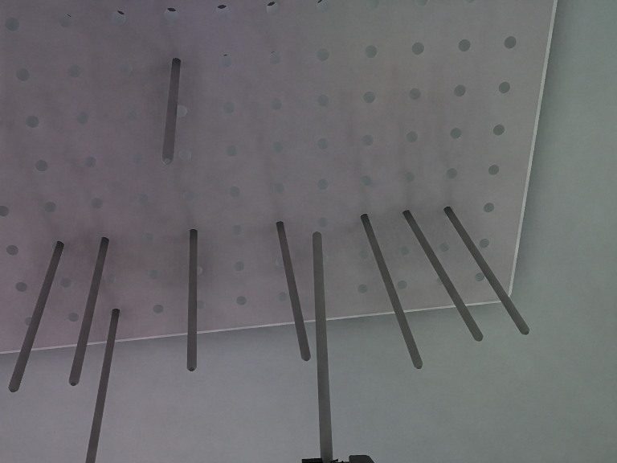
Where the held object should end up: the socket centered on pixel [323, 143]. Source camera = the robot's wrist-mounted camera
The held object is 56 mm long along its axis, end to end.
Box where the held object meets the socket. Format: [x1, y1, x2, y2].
[190, 90, 470, 370]
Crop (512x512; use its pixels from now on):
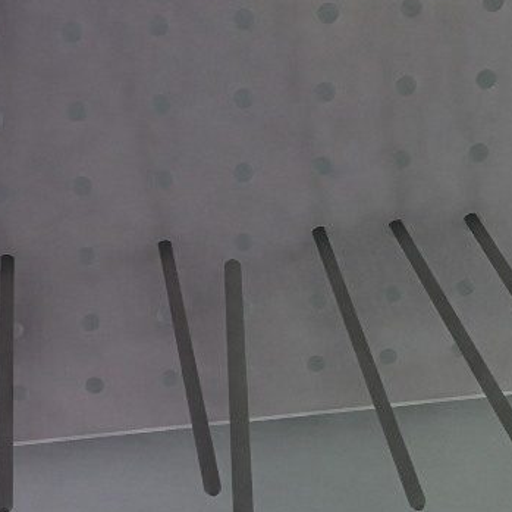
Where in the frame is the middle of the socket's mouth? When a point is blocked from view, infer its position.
[243, 98]
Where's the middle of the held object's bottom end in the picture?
[232, 262]
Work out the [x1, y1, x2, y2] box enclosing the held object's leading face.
[223, 255, 241, 268]
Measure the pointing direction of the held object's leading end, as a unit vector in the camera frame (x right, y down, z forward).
[-0.02, -0.68, 0.74]
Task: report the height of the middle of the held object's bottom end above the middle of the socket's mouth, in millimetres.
33
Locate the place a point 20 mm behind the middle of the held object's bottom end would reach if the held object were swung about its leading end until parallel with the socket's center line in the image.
[265, 377]
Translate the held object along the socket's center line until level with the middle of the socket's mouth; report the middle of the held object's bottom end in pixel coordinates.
[193, 127]
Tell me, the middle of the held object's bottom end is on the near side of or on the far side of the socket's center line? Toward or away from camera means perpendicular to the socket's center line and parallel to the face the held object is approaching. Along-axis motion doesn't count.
far side
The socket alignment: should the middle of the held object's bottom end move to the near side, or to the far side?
near side
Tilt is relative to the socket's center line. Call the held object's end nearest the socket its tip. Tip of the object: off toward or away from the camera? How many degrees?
Toward, 11°
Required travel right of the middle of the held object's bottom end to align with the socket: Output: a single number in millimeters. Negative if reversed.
7
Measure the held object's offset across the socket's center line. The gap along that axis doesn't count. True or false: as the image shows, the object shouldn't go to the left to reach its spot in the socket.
True
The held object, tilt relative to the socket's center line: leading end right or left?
right
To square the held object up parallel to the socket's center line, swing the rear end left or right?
right
